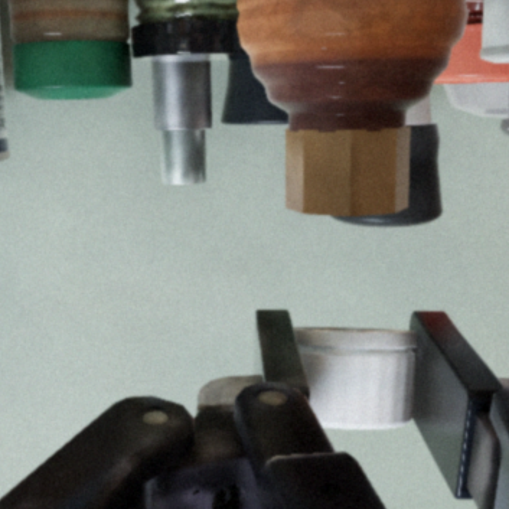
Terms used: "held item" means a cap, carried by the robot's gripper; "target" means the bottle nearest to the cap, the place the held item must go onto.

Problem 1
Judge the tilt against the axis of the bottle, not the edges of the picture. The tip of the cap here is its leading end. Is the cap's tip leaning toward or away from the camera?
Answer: It's leaning away from the camera.
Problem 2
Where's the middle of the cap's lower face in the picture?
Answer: [345, 329]
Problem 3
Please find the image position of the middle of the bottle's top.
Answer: [346, 207]
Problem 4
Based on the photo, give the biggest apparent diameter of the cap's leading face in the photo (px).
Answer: 143
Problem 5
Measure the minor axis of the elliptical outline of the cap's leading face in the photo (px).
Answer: 3
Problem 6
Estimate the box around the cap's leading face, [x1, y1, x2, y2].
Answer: [275, 326, 418, 331]
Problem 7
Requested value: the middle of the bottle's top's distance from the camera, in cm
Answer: 16.3 cm
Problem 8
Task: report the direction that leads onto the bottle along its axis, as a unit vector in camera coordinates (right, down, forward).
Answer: [-0.03, -0.98, -0.19]
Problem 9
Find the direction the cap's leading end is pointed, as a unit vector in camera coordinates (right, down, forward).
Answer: [0.02, -1.00, 0.07]
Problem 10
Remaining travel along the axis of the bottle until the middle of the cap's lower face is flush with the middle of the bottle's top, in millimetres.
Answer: 26.6 mm
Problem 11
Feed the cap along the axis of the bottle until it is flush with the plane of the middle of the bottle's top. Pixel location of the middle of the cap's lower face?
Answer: [346, 206]
